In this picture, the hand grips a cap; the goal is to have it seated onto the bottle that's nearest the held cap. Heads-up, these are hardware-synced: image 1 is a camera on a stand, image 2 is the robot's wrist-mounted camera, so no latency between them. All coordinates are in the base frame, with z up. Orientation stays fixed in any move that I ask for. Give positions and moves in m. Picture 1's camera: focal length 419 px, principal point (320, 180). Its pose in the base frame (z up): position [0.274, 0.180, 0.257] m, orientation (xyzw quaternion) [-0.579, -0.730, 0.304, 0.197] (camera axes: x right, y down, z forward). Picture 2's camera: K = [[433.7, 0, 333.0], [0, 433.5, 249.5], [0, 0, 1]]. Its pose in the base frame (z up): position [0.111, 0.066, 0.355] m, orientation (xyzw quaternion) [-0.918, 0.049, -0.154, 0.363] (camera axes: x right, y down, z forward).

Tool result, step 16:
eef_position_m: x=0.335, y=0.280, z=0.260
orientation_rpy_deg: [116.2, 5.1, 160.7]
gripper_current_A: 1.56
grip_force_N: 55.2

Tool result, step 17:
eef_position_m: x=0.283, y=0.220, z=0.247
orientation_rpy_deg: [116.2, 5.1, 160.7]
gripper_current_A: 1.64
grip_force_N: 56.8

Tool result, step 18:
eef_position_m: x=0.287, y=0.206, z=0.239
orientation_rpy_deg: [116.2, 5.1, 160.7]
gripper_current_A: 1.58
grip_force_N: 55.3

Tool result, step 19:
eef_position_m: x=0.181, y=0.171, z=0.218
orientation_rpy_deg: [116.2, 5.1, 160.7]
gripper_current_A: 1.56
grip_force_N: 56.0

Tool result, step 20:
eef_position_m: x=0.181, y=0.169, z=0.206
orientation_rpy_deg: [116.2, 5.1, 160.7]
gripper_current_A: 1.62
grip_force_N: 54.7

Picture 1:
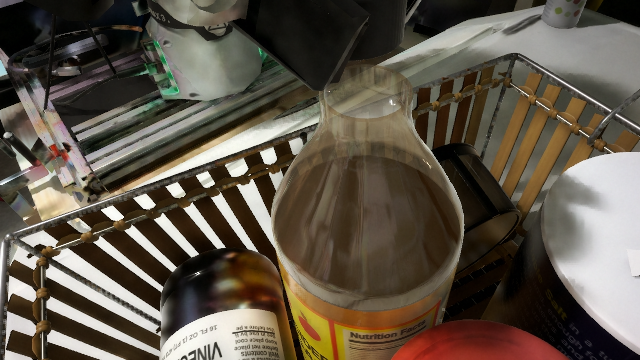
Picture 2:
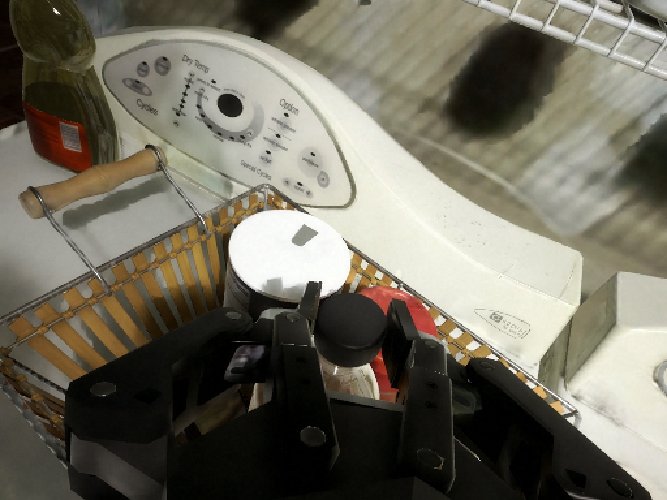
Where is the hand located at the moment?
x=0.181, y=0.169, z=0.206
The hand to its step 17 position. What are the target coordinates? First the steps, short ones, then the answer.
Now at x=0.181, y=0.169, z=0.206
Move by x=0.102, y=0.051, z=0.041
x: 0.181 + 0.102 = 0.283
y: 0.169 + 0.051 = 0.220
z: 0.206 + 0.041 = 0.247
Answer: x=0.283, y=0.220, z=0.247
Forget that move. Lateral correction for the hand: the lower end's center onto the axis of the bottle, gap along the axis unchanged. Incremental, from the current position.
x=0.003, y=0.006, z=0.000
